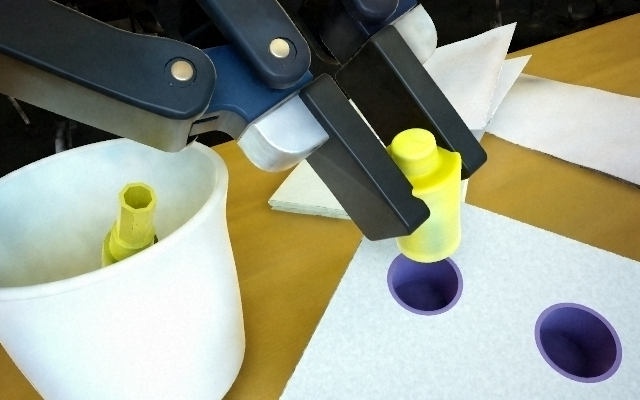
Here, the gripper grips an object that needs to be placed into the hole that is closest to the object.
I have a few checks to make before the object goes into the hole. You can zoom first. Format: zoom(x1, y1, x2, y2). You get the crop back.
zoom(340, 60, 610, 330)
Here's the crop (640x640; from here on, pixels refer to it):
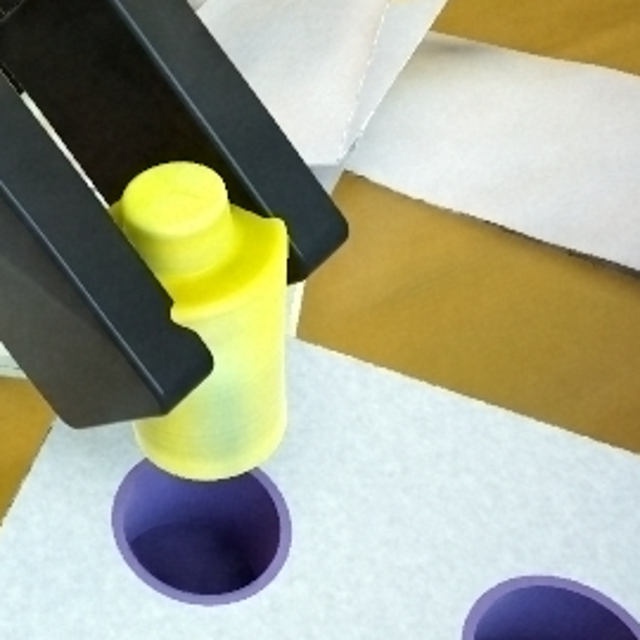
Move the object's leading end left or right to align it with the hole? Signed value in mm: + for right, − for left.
1.6
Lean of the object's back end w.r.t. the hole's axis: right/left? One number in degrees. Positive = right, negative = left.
-13
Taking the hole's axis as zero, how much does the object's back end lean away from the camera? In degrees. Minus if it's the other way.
5
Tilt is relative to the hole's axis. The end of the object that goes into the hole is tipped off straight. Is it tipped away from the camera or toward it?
toward
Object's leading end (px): (209, 420)
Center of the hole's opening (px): (200, 521)
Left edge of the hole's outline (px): (124, 502)
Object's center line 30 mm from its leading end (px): (174, 209)
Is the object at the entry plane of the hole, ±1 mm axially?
No
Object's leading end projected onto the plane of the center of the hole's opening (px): (188, 513)
